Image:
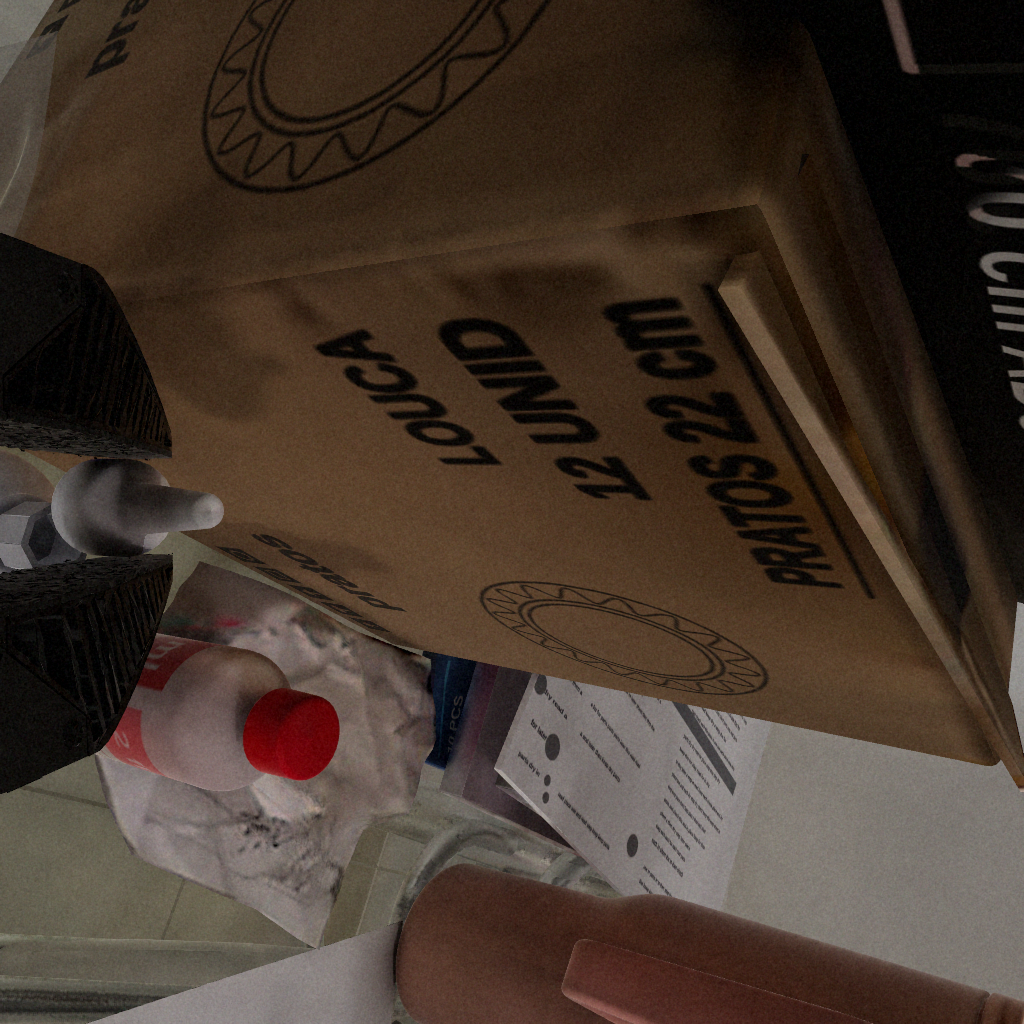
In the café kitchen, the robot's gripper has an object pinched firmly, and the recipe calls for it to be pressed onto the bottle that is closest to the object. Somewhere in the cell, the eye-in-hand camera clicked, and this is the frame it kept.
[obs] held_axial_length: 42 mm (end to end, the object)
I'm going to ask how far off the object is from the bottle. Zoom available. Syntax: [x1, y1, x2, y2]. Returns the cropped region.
[0, 320, 330, 650]
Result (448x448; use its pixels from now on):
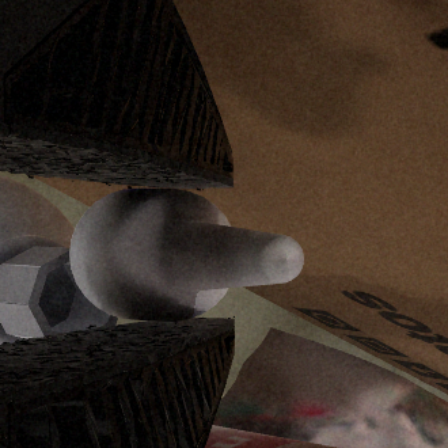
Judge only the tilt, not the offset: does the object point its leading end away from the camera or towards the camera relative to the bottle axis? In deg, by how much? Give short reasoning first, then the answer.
Leading end at (133, 253)
30 mm back along its center line: (236, 257)
If it were straight, that would be at (259, 260)
The difference has a component of 21.6 px towards the camera
At about 6.43 px/mm, that's 21.6 / 6.43 = 3.4 mm
Its tail end leans asin(3.4 / 30) = 7° that way, so its leading end points away from the camera
Answer: away, 7 deg
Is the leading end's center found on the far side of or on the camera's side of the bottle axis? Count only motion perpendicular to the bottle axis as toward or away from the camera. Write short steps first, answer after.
Leading end at (133, 253), bottle at (78, 298)
Gap along the axis ≈ 5.7 mm
Pushed straight on, it lands at (112, 252)
Its miss has a component of 29.8 px away from the camera
Scale that way ≈ 6.41 px/mm
Offset = 29.8 / 6.41 = 4.6 mm
Answer: far side
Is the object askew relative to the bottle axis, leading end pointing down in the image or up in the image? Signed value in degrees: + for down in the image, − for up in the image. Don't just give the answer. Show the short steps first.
Leading end at (133, 253)
30 mm back along its center line: (236, 257)
If it were straight, that would be at (259, 260)
The difference has a component of 1.0 px up in the image
At about 7.47 px/mm, that's 1.0 / 7.47 = 0.1 mm
Its tail end leans asin(0.1 / 30) = 0° that way
Answer: 0
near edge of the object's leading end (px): (66, 248)
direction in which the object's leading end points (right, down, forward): [-0.75, -0.02, 0.66]
